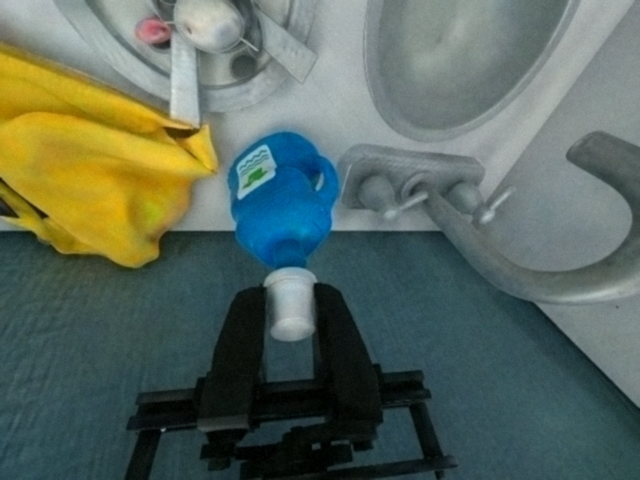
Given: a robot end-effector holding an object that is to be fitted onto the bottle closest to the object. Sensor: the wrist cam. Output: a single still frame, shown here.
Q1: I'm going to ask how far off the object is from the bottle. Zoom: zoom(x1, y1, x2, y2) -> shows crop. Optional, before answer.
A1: zoom(220, 230, 330, 340)
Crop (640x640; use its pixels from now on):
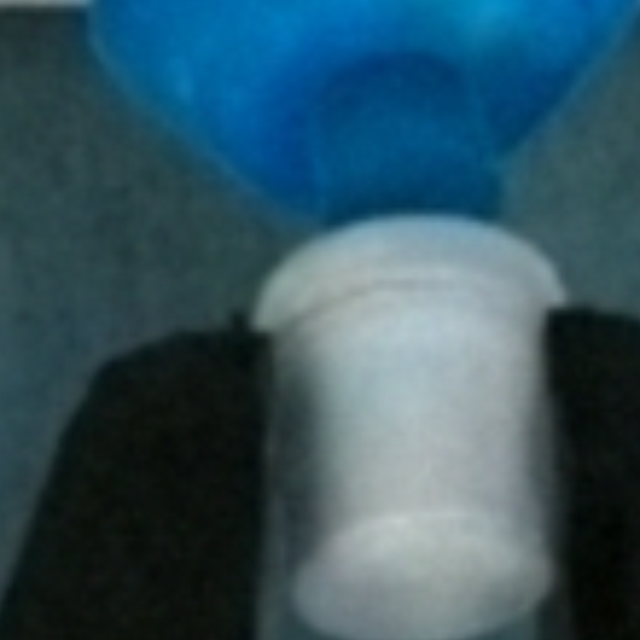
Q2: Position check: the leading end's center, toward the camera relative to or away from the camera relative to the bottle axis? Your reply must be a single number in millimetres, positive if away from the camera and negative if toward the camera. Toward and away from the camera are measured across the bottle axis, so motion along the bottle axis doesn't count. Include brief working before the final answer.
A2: Leading end at (411, 310), bottle at (415, 213)
Gap along the axis ≈ 8.1 mm
Pushed straight on, it lands at (397, 235)
Its miss has a component of 17.8 px away from the camera
Scale that way ≈ 7.65 px/mm
Offset = 17.8 / 7.65 = 2.3 mm
So: 2.3
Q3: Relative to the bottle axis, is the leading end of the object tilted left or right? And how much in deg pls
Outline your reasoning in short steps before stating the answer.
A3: Leading end at (411, 310)
20 mm back along its center line: (421, 536)
If it were straight, that would be at (451, 530)
The difference has a component of 30.6 px left
At about 14.1 px/mm, that's 30.6 / 14.1 = 2.2 mm
Its rear end leans asin(2.2 / 20) = 6° that way, so its leading end points right
So: 6 deg right
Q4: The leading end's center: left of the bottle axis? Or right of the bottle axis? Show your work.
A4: Leading end at (411, 310), bottle at (415, 213)
Gap along the axis ≈ 8.1 mm
Pushed straight on, it lands at (397, 235)
Its miss has a component of 21.2 px left
Scale that way ≈ 11.82 px/mm
Offset = 21.2 / 11.82 = 1.8 mm
So: left
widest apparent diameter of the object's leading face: 307 px
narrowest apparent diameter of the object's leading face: 185 px
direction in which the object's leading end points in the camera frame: [-0.12, -0.68, 0.72]
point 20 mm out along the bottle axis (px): (454, 411)
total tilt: 6 deg
